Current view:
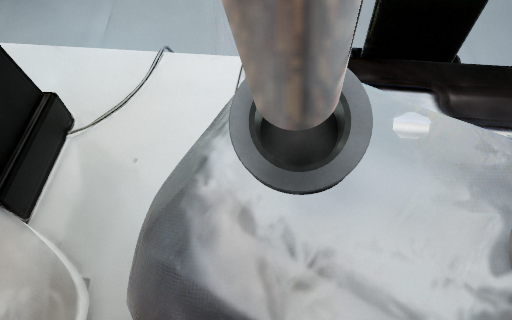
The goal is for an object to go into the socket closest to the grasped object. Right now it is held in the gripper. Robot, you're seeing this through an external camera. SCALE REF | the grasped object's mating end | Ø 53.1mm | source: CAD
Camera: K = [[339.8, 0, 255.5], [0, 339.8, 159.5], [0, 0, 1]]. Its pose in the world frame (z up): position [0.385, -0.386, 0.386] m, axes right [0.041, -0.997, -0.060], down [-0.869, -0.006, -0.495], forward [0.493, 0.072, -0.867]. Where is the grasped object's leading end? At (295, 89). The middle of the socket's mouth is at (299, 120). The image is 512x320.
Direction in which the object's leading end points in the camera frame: [0.13, 0.25, 0.96]
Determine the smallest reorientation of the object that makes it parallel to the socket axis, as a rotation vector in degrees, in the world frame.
[1, -9, 1]
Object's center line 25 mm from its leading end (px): (295, 68)
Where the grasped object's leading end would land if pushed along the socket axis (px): (295, 93)
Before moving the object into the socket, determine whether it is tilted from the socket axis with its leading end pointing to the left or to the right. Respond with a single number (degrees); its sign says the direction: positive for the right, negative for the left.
1
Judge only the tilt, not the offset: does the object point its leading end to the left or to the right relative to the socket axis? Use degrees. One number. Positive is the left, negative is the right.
-1
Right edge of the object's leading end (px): (341, 87)
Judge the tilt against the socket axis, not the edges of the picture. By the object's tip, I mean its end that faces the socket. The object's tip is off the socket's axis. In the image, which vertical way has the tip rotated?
Down
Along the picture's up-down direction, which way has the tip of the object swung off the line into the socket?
Downward
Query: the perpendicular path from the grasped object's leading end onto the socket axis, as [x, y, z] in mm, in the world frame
[-16.0, -1.9, -7.1]
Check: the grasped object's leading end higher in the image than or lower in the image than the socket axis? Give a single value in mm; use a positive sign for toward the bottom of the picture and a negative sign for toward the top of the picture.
-17
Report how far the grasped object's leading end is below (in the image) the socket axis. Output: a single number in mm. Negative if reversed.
-17
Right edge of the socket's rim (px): (345, 119)
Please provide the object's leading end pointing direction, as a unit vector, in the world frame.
[0.26, -0.06, -0.96]
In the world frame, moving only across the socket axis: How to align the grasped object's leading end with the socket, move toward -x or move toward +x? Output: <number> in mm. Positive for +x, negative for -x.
-16
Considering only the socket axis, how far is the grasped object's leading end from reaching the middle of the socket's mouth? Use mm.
Unclear from nearly end-on: roughly 0 to 14 mm. A look from the side would settle it.
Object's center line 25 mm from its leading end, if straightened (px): (295, 75)
